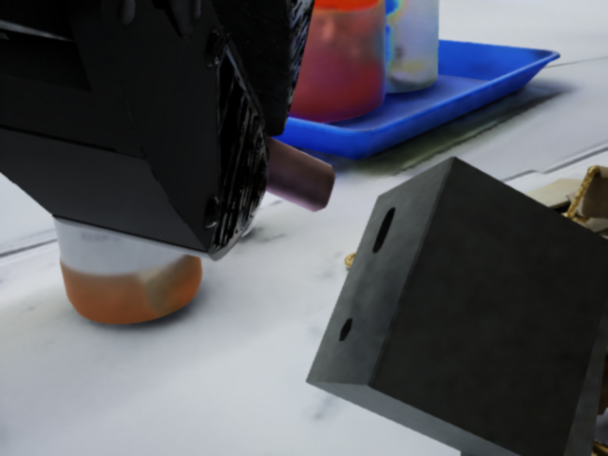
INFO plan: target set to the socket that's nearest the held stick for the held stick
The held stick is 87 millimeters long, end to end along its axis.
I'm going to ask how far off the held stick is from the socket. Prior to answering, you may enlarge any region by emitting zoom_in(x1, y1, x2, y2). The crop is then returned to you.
zoom_in(230, 110, 410, 290)
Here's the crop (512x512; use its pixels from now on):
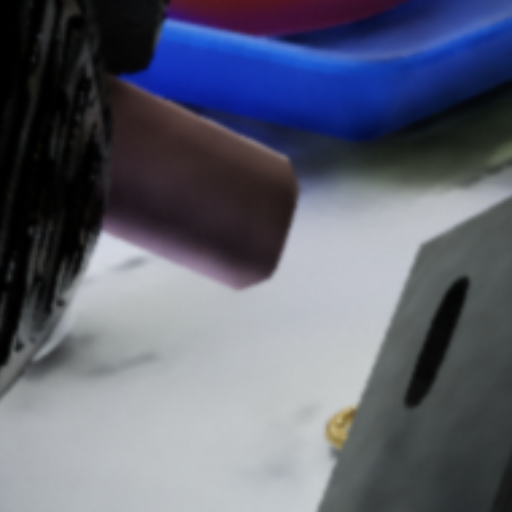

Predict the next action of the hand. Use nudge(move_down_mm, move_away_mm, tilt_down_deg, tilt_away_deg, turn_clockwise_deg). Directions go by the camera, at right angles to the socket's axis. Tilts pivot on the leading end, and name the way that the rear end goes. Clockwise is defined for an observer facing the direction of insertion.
nudge(2.3, 0.7, -3, 9, 0)
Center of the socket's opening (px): x=436, y=342
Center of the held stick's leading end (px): x=280, y=232
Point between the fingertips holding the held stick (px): x=60, y=138
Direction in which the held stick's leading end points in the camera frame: [0.86, 0.37, 0.35]
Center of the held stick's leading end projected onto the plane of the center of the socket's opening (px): x=451, y=319
